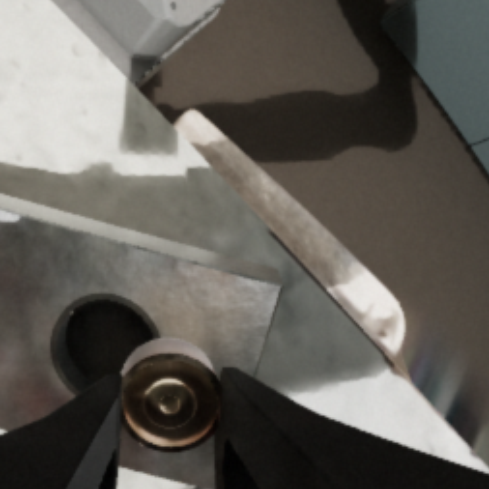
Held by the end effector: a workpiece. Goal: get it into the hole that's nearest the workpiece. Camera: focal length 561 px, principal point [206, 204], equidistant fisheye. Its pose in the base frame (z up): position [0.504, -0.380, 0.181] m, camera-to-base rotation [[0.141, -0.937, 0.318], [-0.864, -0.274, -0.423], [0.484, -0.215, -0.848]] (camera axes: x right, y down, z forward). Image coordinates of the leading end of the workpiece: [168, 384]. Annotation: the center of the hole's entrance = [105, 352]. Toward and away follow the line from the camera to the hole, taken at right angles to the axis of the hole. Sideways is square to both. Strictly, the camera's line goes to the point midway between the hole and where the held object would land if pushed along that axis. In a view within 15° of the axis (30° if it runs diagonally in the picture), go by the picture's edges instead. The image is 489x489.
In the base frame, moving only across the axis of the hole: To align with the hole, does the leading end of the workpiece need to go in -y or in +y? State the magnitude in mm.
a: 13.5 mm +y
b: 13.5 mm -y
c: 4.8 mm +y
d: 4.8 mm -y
a

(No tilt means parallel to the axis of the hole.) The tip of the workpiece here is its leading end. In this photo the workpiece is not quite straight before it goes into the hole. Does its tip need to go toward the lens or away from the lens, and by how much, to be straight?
Toward the lens, 3°

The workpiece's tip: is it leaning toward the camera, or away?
away

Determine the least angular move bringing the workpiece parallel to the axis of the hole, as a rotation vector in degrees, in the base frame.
[-4, -3, -1]

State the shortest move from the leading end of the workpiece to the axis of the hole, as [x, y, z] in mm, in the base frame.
[-1.6, 13.5, -7.8]

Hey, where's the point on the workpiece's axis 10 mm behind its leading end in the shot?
[168, 405]

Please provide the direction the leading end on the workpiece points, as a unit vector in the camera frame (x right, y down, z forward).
[-0.06, -0.08, 1.00]

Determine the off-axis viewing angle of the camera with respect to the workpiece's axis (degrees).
23 degrees

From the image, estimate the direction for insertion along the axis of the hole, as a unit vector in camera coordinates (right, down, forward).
[0.03, -0.10, 0.99]

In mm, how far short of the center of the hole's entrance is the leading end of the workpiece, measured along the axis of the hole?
15.5 mm

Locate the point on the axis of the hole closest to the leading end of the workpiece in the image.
[90, 379]

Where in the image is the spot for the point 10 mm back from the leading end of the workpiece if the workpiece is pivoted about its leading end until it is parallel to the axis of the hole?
[163, 406]
